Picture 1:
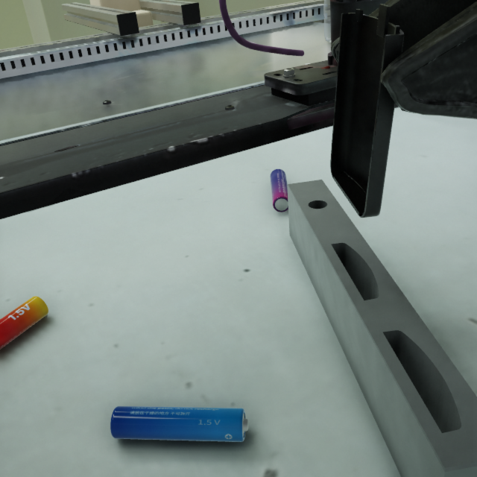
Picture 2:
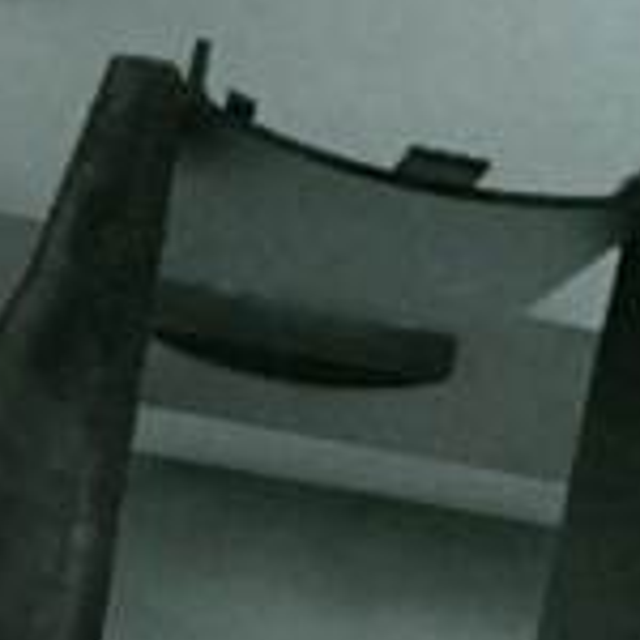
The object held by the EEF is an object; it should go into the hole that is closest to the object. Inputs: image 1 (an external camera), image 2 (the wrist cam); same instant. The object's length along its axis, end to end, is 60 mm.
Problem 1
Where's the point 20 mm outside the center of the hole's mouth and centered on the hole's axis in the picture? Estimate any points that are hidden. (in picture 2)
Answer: (316, 303)
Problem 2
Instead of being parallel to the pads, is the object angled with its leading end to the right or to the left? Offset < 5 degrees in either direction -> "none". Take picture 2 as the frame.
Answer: none
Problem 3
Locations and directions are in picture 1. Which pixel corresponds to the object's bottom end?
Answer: (356, 195)
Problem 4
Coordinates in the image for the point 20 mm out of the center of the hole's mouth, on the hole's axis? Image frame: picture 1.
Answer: (358, 220)
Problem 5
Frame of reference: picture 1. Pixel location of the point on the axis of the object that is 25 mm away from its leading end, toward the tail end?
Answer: (364, 125)
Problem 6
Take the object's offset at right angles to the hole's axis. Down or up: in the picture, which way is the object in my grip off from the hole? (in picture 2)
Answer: up
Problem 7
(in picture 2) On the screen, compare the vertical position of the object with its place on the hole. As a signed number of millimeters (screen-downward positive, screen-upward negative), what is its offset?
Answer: -0.8 mm
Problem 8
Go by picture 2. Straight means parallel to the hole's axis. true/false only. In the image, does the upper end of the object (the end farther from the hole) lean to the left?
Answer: true
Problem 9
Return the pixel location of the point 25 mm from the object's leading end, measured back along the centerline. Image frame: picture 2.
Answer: (379, 224)
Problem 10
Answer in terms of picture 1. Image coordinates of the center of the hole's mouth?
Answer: (357, 268)
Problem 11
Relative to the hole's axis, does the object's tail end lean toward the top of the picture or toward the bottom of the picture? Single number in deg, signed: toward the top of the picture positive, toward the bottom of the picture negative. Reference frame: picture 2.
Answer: -3
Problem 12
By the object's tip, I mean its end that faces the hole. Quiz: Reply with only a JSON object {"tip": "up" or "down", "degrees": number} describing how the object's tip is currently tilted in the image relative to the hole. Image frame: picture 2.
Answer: {"tip": "up", "degrees": 3}
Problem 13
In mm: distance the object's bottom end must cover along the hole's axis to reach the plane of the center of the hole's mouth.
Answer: 29.9 mm
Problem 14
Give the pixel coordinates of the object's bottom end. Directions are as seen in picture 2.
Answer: (340, 274)
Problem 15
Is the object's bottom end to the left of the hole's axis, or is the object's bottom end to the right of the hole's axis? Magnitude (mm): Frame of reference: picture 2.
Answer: 0.6 mm right
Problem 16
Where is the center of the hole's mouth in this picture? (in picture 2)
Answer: (285, 341)
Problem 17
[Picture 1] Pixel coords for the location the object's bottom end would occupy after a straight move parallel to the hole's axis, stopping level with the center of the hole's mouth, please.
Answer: (355, 267)
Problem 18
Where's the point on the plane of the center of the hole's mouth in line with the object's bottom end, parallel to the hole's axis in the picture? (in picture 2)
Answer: (290, 335)
